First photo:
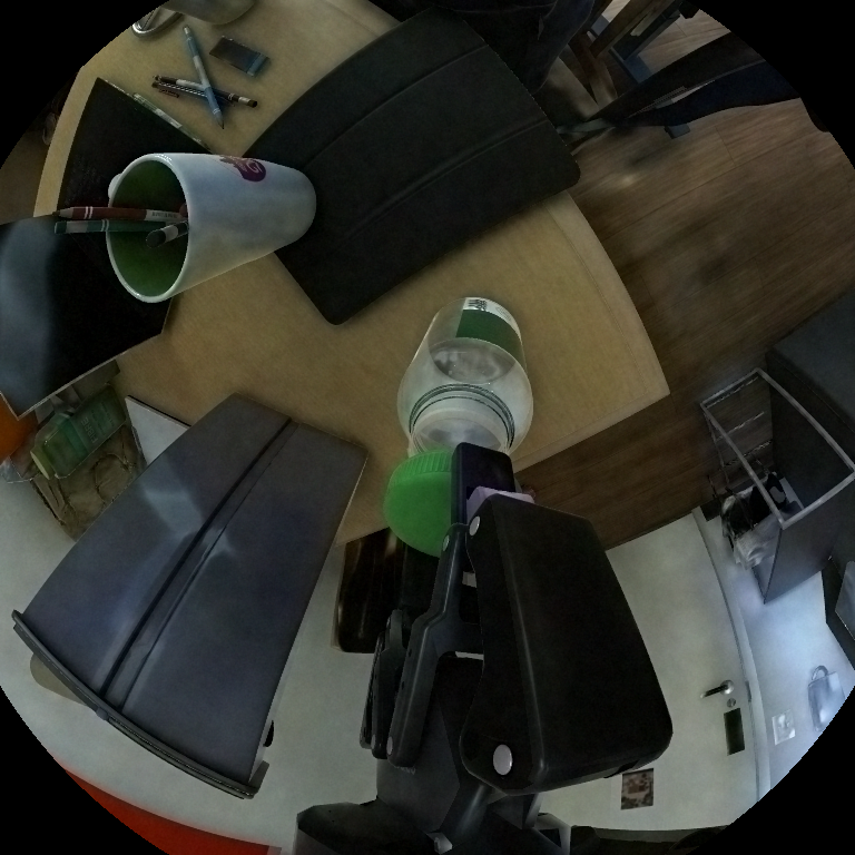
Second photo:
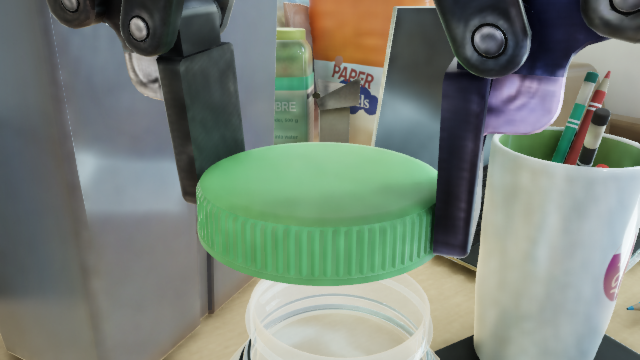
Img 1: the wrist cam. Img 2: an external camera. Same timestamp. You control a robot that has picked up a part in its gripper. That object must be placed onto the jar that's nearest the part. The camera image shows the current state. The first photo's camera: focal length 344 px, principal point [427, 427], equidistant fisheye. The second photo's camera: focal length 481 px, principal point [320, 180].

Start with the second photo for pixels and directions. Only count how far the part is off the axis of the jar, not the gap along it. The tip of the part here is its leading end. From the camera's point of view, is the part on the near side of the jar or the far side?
The near side.
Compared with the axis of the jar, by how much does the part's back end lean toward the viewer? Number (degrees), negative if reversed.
-1
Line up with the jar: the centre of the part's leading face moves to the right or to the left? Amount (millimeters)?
right, 4.9 mm
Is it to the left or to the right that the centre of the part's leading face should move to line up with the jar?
right
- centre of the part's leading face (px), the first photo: [454, 502]
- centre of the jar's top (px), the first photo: [457, 458]
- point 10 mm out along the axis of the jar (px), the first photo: [454, 472]
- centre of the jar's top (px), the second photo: [339, 297]
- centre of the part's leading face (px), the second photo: [321, 219]
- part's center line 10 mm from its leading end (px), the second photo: [322, 181]
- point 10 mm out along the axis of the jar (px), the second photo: [340, 265]
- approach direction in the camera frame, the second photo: [-0.01, 0.93, 0.36]
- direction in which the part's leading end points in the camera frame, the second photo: [-0.01, 0.94, 0.34]
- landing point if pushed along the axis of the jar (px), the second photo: [320, 300]
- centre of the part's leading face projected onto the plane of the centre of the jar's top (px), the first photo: [460, 466]
